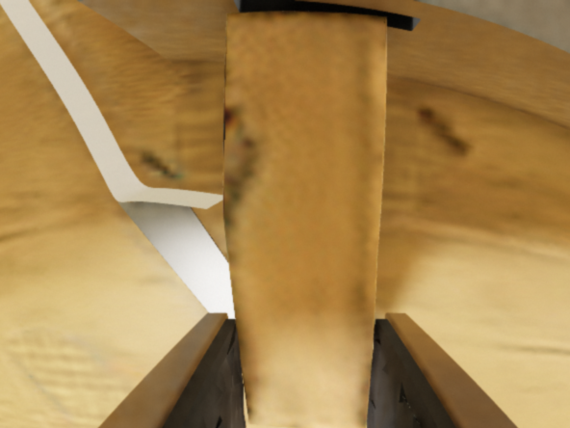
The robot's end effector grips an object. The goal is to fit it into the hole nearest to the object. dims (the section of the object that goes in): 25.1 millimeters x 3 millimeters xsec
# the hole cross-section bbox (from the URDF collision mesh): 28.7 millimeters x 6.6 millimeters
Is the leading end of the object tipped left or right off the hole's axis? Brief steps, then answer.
Leading end at [306, 12]
50 mm back along its center line: [306, 305]
If it were straight, that would be at [278, 304]
The difference has a component of 27.8 px right
At about 5.84 px/mm, that's 27.8 / 5.84 = 4.8 mm
Its rear end leans asin(4.8 / 50) = 6° that way, so its leading end points left
Answer: Left
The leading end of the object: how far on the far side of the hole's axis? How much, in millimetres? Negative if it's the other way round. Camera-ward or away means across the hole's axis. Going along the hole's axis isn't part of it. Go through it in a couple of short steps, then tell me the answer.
Leading end at [306, 12], hole at [327, 10]
Gap along the axis ≈ 1.0 mm
Pushed straight in, it lands at [306, 7]
Its miss has a component of 1.2 px toward the camera
Scale that way ≈ 2.22 px/mm
Offset = 1.2 / 2.22 = 0.5 mm
Answer: -0.5
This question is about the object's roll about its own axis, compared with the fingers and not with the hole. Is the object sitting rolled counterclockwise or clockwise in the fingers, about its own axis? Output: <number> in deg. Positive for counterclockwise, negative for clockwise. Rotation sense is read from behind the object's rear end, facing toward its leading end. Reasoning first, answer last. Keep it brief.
Across its leading end, its midline runs from [227, 15] to [385, 16]
Square in the fingers, that would run from [227, 15] to [384, 17]
So it's rolled about 0°
Answer: 0
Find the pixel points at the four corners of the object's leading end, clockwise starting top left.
[226, 12], [386, 13], [383, 19], [229, 18]
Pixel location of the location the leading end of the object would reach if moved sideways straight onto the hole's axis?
[326, 15]
